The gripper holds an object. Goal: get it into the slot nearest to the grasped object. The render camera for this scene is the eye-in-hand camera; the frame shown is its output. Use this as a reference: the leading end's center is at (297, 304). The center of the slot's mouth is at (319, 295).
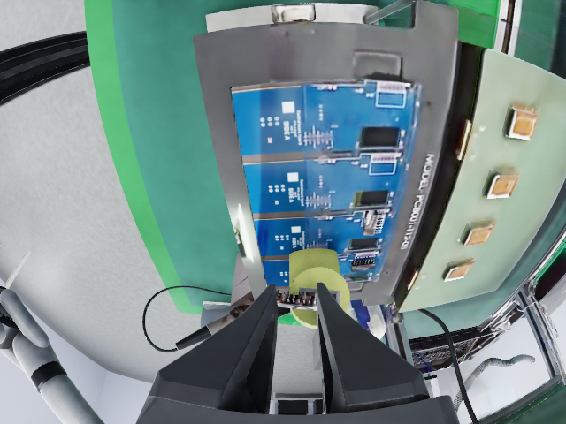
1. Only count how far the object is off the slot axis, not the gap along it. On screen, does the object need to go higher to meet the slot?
Yes

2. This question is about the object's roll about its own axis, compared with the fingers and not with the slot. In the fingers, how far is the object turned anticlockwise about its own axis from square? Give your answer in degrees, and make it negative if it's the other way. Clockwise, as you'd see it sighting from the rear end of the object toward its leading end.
-7

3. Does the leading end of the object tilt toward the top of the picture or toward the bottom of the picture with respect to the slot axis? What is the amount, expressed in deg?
Down, 6°

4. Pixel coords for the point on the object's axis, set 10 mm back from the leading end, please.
(296, 298)

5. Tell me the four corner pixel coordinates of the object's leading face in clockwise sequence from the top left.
(278, 297), (317, 301), (317, 310), (276, 306)

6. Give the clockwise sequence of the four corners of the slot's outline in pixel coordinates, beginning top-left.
(301, 288), (338, 291), (337, 302), (300, 299)

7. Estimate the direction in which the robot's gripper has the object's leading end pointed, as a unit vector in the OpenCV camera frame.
[0.09, 0.59, 0.80]

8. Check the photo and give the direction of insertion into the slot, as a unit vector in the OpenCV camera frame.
[0.06, 0.50, 0.86]

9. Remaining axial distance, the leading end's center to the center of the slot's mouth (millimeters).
Hard to tell from nearly end-on: about 16 to 34 mm. A look from the side would help.

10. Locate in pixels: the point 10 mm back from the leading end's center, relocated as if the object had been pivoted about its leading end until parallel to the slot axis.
(297, 301)

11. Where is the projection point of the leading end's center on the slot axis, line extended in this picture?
(323, 285)

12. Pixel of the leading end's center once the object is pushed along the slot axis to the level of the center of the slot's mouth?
(297, 311)
